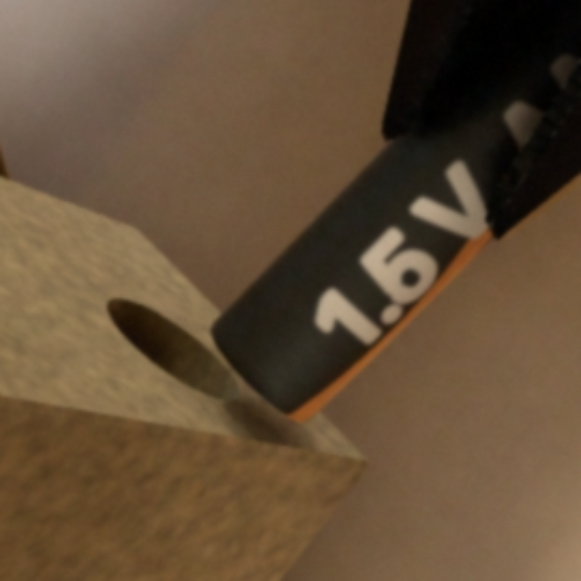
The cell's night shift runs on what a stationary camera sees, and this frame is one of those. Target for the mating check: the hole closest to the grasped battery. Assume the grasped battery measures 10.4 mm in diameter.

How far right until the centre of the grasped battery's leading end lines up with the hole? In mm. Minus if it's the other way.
-6.5

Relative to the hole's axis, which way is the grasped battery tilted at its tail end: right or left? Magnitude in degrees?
8° right

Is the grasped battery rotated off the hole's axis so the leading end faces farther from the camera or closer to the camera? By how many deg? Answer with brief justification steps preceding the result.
If it were straight, the grasped battery would be seen about 75° from end-on
It's seen about 79° from end-on
Its tail end leans 79 - 75 = 4° farther from the camera, so its leading end points closer to the camera
So: 4° closer

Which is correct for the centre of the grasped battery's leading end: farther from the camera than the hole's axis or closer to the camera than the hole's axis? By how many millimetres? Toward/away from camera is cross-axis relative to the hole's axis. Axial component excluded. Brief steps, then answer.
Leading end at (252, 378), hole at (173, 347)
Gap along the axis ≈ 2.9 mm
Pushed straight in, it lands at (231, 408)
Its miss has a component of 13.5 px closer to the camera
Scale that way ≈ 3.58 px/mm
Offset = 13.5 / 3.58 = 3.8 mm
So: 3.8 mm closer
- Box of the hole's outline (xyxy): [107, 298, 239, 400]
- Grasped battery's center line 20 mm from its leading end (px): (439, 191)
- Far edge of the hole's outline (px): (187, 332)
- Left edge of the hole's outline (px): (109, 299)
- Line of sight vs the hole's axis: 74°
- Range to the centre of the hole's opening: 8.8 cm
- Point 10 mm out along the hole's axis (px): (243, 250)
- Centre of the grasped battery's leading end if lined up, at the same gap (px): (193, 319)
